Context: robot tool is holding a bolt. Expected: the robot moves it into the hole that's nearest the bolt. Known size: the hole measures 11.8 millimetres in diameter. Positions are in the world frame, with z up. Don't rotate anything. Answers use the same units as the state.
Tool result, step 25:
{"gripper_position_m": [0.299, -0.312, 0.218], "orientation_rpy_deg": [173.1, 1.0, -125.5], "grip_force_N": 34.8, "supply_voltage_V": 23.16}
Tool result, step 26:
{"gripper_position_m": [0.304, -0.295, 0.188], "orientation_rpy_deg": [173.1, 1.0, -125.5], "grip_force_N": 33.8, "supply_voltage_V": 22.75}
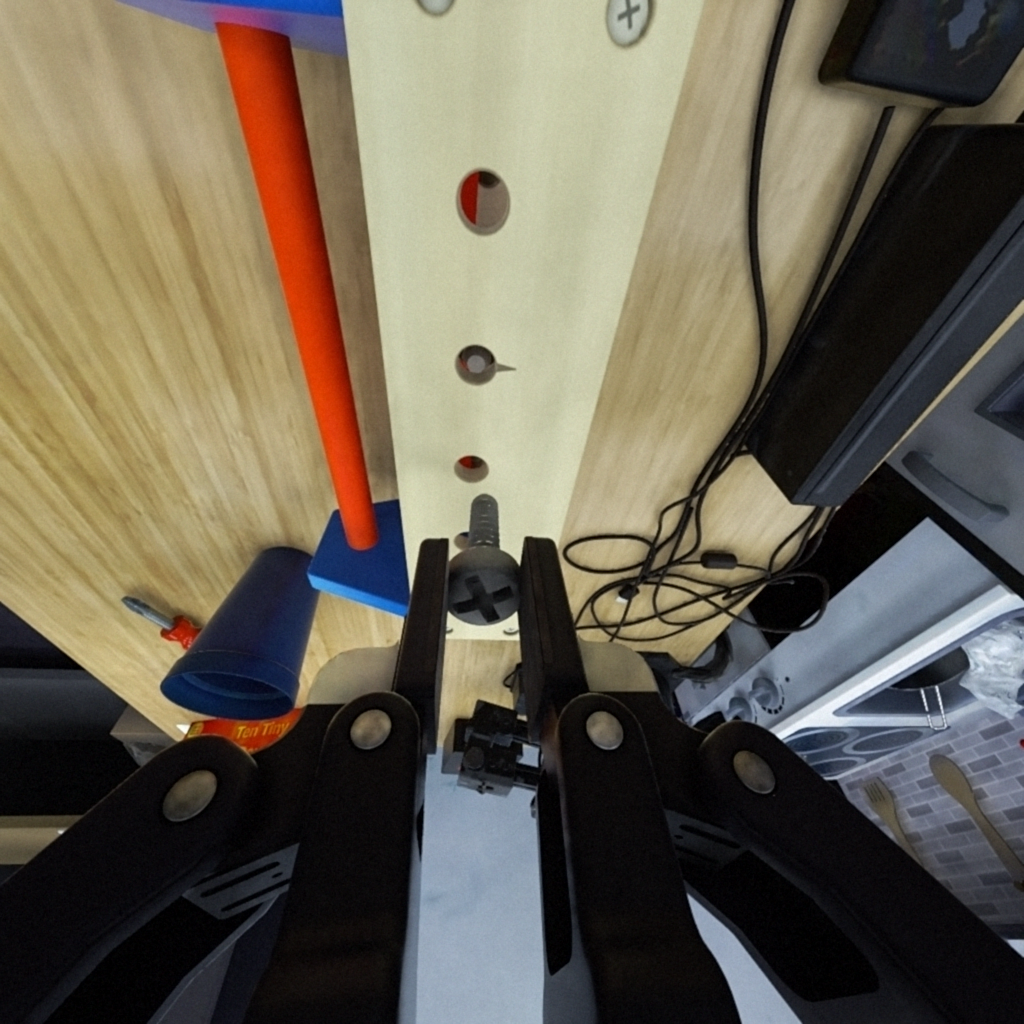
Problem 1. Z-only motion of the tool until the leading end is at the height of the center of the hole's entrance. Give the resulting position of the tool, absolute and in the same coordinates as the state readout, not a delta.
[0.304, -0.295, 0.169]
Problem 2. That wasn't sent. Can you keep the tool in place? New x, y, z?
[0.304, -0.295, 0.188]
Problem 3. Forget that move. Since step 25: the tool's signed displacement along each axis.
[0.005, 0.017, -0.030]
